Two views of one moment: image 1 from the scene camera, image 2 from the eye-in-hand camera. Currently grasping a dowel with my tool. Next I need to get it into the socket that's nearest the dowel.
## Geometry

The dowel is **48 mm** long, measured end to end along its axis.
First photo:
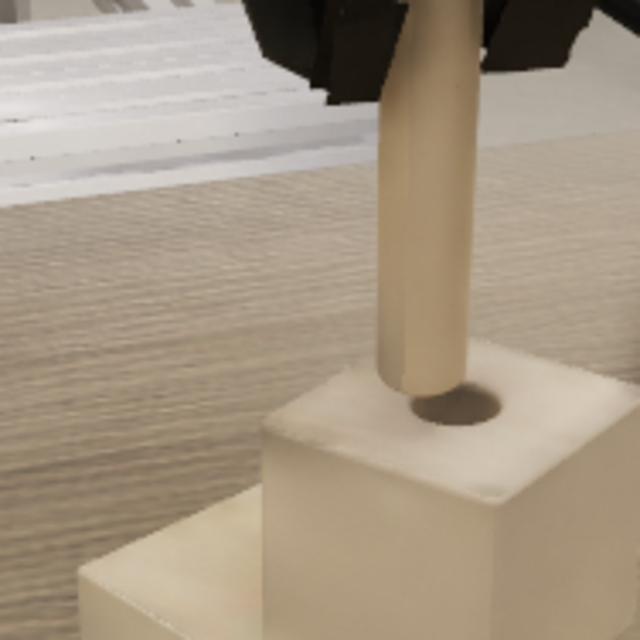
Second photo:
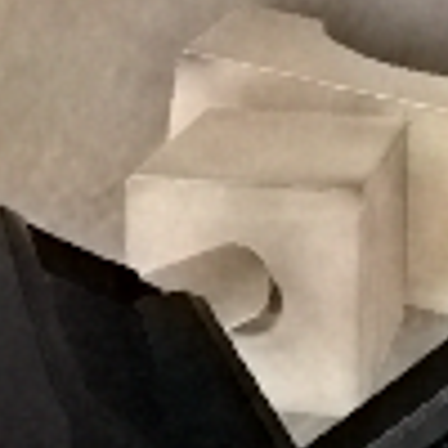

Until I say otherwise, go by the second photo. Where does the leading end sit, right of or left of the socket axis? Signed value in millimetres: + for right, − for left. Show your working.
Leading end at (235, 281), socket at (242, 300)
Gap along the axis ≈ 5.6 mm
Pushed straight in, it lands at (249, 263)
Its miss has a component of 6.6 px right
Scale that way ≈ 8.19 px/mm
Offset = 6.6 / 8.19 = 0.8 mm
Final answer: 0.8

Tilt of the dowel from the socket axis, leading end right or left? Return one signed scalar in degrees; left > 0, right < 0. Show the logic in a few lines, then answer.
Leading end at (235, 281)
10 mm back along its center line: (195, 299)
If it were straight, that would be at (207, 316)
The difference has a component of 12.7 px left
At about 8.89 px/mm, that's 12.7 / 8.89 = 1.4 mm
Its tail end leans asin(1.4 / 10) = 8° that way, so its leading end points right
Final answer: -8

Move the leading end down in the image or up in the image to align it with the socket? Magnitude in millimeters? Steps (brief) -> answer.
Leading end at (235, 281), socket at (242, 300)
Gap along the axis ≈ 5.6 mm
Pushed straight in, it lands at (249, 263)
Its miss has a component of 37.8 px up in the image
Scale that way ≈ 7.58 px/mm
Offset = 37.8 / 7.58 = 5.0 mm
Final answer: Down, 5.0 mm

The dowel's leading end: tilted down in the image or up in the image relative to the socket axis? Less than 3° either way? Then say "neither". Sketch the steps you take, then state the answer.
Leading end at (235, 281)
10 mm back along its center line: (195, 299)
If it were straight, that would be at (207, 316)
The difference has a component of 15.0 px up in the image
At about 8.21 px/mm, that's 15.0 / 8.21 = 1.8 mm
Its tail end leans asin(1.8 / 10) = 10° that way, so its leading end points down in the image
Final answer: Down
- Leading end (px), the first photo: (421, 369)
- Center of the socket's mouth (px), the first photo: (455, 402)
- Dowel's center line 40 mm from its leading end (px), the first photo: (431, 29)
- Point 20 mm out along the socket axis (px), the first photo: (459, 225)
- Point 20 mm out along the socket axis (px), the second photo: (187, 373)
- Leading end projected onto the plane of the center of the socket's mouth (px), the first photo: (420, 418)
